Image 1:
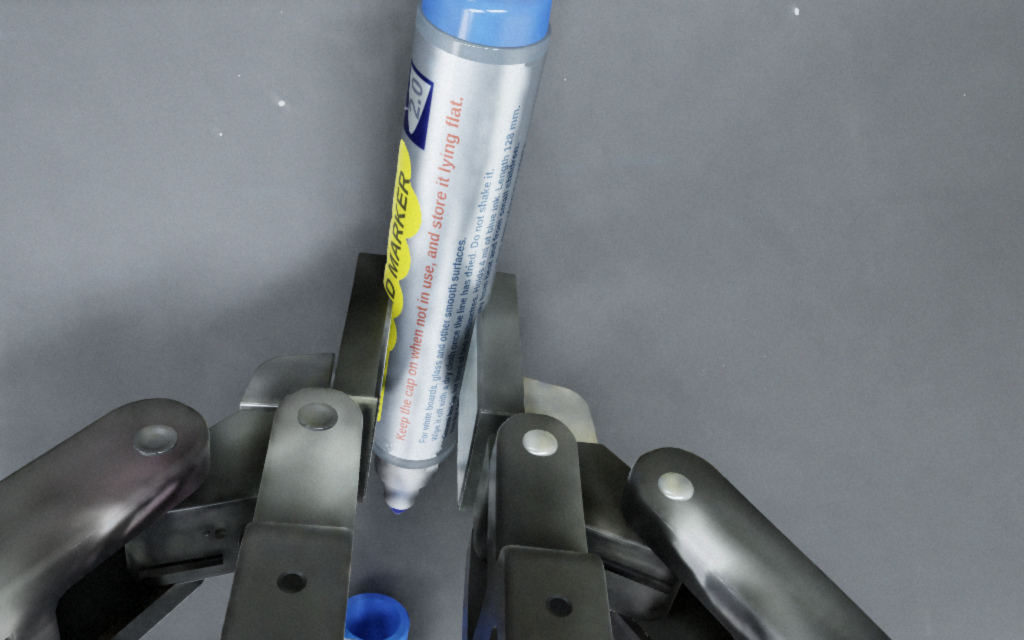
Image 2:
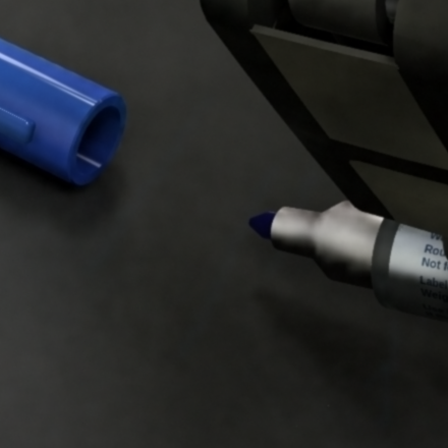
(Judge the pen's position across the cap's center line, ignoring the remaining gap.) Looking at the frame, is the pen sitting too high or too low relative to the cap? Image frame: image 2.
Too low

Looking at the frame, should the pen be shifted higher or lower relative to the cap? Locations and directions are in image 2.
Higher

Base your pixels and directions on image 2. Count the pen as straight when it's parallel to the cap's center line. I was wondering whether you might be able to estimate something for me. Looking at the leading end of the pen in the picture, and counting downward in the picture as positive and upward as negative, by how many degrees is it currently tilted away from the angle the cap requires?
+12°

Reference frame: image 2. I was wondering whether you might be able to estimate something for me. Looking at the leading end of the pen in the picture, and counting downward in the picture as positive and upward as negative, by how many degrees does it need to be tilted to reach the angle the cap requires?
-12°

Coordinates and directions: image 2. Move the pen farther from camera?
Yes

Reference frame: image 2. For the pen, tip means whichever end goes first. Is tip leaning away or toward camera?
away

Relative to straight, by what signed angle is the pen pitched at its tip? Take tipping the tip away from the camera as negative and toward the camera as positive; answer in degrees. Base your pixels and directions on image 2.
-13°
